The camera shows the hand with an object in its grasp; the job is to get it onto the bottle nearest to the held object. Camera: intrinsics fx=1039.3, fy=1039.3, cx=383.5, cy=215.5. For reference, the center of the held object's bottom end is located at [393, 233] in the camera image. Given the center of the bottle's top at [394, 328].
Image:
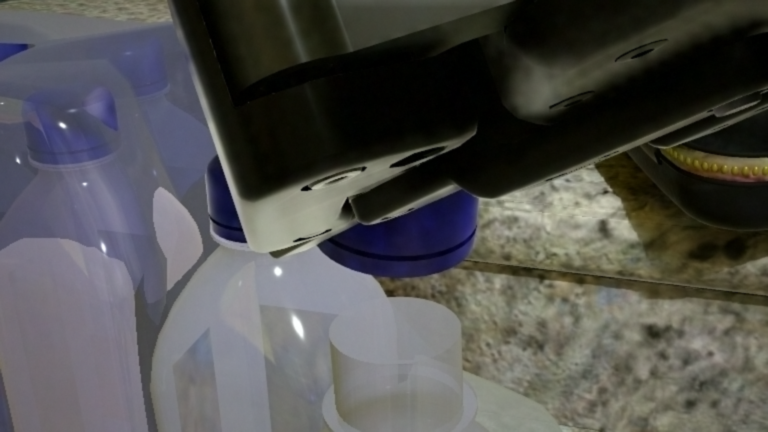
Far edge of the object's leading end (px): [392, 193]
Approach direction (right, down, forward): [0.04, 0.91, 0.41]
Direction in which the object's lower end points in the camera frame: [-0.06, 0.86, 0.50]
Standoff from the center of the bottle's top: 20.6 mm
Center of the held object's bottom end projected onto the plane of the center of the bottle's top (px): [397, 328]

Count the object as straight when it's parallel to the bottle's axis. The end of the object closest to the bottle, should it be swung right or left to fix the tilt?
It should be swung right.

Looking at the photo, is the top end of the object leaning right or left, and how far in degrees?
Right, 6°

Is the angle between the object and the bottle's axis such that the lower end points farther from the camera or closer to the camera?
Farther

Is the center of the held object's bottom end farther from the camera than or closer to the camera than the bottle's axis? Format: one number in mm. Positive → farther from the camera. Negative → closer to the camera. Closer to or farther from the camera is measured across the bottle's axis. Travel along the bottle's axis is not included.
0.0
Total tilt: 9 degrees
